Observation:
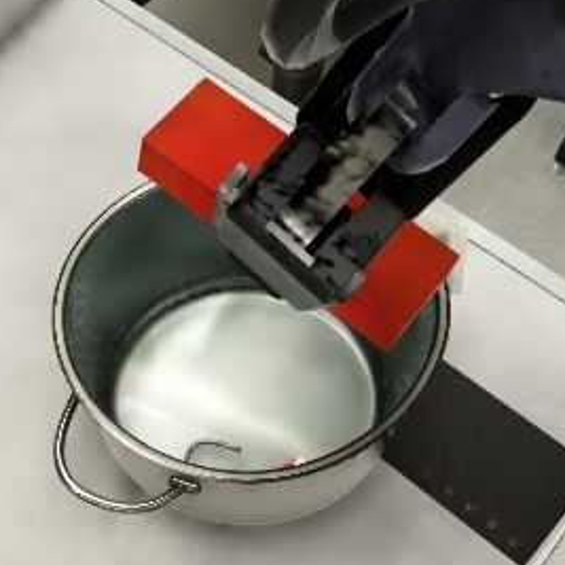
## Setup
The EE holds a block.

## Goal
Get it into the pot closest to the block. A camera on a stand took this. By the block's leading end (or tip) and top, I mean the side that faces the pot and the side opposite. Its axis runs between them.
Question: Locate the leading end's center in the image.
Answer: (289, 226)

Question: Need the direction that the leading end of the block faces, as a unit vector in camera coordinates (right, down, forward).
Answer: [-0.12, 0.35, 0.93]

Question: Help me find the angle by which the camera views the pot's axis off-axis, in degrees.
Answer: 37

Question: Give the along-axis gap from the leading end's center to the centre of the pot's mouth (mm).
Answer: 36.4

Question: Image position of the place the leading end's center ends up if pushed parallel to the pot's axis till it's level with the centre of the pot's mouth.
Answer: (280, 305)

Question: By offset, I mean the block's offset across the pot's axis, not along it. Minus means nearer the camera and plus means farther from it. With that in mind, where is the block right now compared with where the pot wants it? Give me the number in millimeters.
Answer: +1.5 mm

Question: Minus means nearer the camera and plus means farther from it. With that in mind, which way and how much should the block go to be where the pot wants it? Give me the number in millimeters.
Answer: -1.5 mm

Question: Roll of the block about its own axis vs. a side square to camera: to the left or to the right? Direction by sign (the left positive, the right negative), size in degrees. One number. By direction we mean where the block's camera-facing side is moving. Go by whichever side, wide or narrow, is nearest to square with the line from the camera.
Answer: 16

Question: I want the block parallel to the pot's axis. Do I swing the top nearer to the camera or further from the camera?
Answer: further

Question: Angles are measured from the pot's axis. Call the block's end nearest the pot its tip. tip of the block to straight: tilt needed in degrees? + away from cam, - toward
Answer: -6°

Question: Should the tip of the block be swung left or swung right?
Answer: It should be swung right.

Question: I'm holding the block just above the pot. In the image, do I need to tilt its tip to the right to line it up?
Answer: Yes

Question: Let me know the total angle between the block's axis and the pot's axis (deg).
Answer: 11
